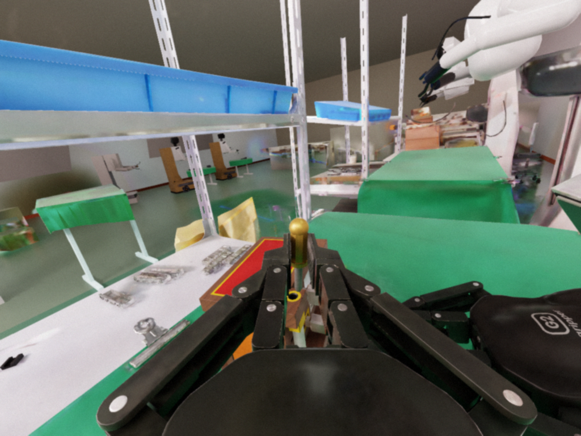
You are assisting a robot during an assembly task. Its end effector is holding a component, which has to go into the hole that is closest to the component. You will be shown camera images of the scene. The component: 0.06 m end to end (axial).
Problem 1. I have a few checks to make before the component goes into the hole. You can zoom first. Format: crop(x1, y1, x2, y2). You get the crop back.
crop(260, 230, 360, 330)
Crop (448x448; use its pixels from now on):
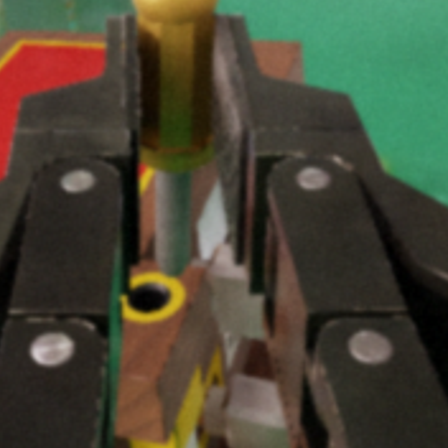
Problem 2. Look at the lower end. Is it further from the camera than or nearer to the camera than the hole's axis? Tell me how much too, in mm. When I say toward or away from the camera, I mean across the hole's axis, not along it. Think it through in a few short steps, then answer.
Lower end at [172, 271], hole at [148, 296]
Gap along the axis ≈ 7.6 mm
Pushed straight in, it lands at [176, 306]
Its miss has a component of 13.7 px nearer to the camera
Scale that way ≈ 3.75 px/mm
Offset = 13.7 / 3.75 = 3.7 mm
=> 3.7 mm nearer
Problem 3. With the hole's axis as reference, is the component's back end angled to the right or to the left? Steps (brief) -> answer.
Lower end at [172, 271]
50 mm back along its center line: [175, 7]
If it were straight, that would be at [138, 10]
The difference has a component of 37.2 px to the right
At about 6.32 px/mm, that's 37.2 / 6.32 = 5.9 mm
Its back end leans asin(5.9 / 50) = 7° that way, so its lower end points to the left
=> right
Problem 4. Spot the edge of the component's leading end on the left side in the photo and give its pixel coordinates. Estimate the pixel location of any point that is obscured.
[158, 271]
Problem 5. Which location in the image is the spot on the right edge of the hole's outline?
[168, 294]
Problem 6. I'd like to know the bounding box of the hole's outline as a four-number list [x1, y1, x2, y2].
[129, 283, 168, 310]
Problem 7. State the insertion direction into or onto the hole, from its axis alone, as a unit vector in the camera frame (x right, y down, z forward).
[0.12, 0.93, 0.34]
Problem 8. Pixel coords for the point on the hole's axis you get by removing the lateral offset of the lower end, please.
[143, 261]
